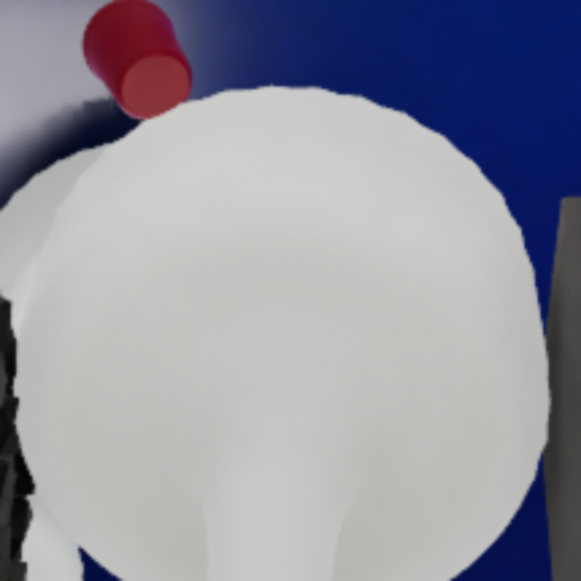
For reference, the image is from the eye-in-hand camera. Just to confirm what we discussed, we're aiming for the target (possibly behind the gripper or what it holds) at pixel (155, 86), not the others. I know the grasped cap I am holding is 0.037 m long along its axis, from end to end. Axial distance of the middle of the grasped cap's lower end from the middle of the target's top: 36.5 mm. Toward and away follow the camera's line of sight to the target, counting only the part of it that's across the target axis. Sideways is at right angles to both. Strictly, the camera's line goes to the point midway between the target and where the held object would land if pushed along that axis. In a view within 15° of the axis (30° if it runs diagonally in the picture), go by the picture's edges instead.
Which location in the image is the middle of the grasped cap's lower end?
x=285, y=308

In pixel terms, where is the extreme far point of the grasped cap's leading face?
x=384, y=493

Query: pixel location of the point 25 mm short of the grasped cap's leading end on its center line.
x=270, y=550

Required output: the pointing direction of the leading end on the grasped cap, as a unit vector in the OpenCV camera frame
[0.05, -0.43, 0.90]

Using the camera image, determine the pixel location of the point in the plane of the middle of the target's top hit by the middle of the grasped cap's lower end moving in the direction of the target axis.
x=151, y=84

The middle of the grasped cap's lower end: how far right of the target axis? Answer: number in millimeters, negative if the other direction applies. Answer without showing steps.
-0.2

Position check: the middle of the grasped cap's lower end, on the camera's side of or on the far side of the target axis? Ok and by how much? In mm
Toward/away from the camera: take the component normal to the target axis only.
Camera's side, 0.4 mm

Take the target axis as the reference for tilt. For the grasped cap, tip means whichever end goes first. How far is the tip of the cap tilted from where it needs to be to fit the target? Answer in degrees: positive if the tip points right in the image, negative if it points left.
+17°
